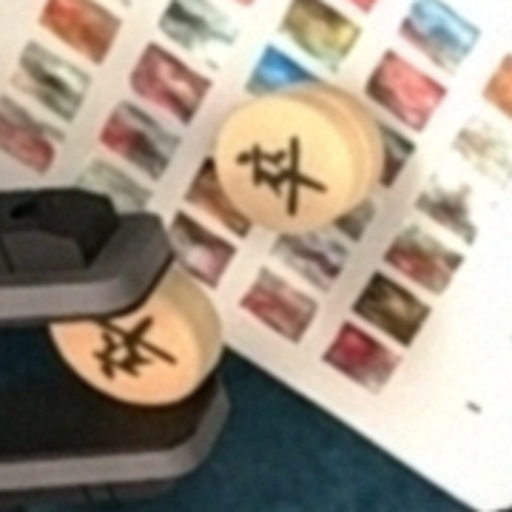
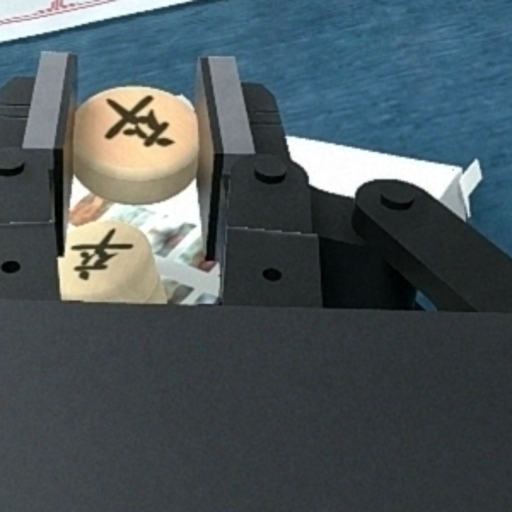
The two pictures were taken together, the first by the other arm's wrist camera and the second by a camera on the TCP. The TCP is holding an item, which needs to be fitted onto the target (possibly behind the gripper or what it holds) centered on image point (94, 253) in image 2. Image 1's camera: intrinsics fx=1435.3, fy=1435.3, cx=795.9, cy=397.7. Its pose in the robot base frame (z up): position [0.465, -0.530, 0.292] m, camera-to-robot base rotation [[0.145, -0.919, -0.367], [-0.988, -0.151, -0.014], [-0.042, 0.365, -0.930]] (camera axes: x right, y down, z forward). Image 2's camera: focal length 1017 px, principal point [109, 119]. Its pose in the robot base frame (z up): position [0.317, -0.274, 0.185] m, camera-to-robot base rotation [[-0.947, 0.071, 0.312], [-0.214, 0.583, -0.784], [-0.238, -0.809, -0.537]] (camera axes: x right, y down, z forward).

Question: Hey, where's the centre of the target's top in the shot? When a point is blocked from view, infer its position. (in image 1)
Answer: [281, 168]
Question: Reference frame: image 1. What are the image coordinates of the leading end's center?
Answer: [153, 312]
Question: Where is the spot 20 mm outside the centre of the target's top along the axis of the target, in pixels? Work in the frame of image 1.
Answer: [236, 193]
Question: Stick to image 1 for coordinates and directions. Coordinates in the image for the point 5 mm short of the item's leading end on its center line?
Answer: [137, 328]
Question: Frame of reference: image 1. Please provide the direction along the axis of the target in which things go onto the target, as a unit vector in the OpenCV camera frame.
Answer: [0.04, -0.37, 0.93]
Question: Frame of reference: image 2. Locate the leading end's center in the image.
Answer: [134, 162]
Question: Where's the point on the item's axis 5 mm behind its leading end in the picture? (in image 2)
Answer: [135, 143]
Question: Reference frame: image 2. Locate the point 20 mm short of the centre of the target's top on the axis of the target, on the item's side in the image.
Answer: [71, 185]
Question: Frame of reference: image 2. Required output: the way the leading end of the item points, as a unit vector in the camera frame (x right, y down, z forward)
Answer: [-0.01, 0.75, 0.66]
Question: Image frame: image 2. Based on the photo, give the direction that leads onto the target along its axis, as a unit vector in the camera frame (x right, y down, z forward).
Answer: [0.24, 0.81, 0.54]
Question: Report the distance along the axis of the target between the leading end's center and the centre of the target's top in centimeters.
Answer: 3.2 cm
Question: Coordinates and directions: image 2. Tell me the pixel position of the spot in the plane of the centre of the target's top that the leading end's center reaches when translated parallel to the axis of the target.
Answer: [168, 280]
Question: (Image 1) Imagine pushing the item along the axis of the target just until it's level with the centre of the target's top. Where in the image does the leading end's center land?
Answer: [231, 259]
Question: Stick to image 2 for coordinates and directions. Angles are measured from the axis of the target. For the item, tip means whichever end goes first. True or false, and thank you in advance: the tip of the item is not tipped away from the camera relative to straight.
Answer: False
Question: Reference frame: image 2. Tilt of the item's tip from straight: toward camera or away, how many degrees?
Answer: Away, 11°
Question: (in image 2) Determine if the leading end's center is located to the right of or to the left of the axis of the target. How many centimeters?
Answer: right, 1.4 cm
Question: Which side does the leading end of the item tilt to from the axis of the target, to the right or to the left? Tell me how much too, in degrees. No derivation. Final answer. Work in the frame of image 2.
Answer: left, 13°
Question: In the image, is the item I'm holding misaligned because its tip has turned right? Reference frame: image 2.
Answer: No
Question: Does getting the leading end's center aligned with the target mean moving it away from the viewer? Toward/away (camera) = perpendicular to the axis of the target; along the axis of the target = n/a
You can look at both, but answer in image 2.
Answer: yes
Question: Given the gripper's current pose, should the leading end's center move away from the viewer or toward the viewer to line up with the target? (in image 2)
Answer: away
